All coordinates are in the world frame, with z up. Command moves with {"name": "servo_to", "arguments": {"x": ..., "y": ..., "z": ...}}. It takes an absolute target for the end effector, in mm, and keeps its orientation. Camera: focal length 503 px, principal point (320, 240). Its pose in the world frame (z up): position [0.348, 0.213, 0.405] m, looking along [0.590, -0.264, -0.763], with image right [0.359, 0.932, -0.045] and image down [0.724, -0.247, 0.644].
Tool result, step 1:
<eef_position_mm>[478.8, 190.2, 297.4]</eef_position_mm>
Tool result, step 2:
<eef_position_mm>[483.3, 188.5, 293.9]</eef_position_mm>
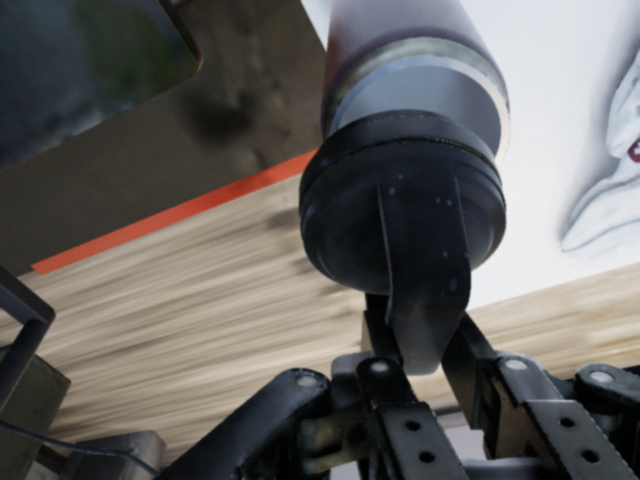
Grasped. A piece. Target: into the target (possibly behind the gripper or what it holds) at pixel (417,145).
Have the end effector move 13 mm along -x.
{"name": "servo_to", "arguments": {"x": 470.3, "y": 188.5, "z": 293.9}}
